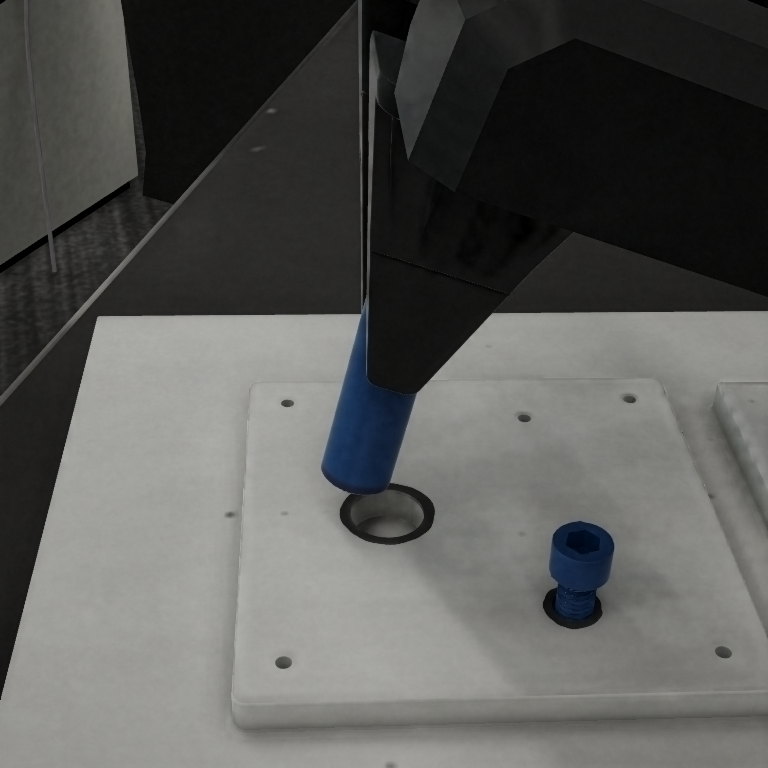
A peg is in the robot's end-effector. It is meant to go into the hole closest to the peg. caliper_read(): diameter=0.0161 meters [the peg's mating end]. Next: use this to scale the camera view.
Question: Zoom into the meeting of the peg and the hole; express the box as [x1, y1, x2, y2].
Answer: [240, 350, 480, 590]
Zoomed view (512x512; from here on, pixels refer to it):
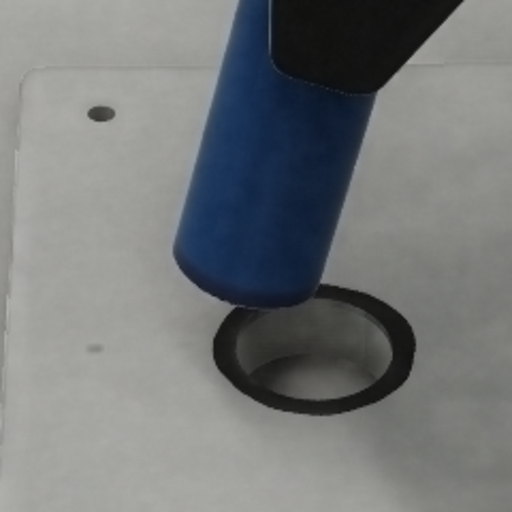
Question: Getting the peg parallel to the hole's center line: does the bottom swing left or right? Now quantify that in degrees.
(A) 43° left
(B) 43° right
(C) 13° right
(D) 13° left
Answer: C
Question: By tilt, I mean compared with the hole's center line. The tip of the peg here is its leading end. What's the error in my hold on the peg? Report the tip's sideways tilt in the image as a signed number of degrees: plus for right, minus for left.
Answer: -13°
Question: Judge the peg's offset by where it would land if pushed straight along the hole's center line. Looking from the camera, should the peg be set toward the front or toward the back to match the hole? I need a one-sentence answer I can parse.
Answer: It should be set toward the back.
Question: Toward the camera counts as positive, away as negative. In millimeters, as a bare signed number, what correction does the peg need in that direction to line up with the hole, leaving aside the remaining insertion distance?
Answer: -2
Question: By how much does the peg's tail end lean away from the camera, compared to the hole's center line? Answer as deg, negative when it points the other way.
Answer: 5
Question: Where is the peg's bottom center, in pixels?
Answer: (245, 266)
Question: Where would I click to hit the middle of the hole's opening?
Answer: (314, 347)
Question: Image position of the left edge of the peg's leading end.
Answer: (171, 250)
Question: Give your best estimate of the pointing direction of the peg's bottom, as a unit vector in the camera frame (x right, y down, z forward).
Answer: [-0.25, 0.84, 0.48]
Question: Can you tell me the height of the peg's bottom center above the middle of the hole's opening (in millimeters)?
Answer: 13 mm
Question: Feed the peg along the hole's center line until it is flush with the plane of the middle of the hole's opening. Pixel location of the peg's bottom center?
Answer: (244, 361)
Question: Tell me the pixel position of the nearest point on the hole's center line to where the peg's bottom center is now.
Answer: (317, 253)
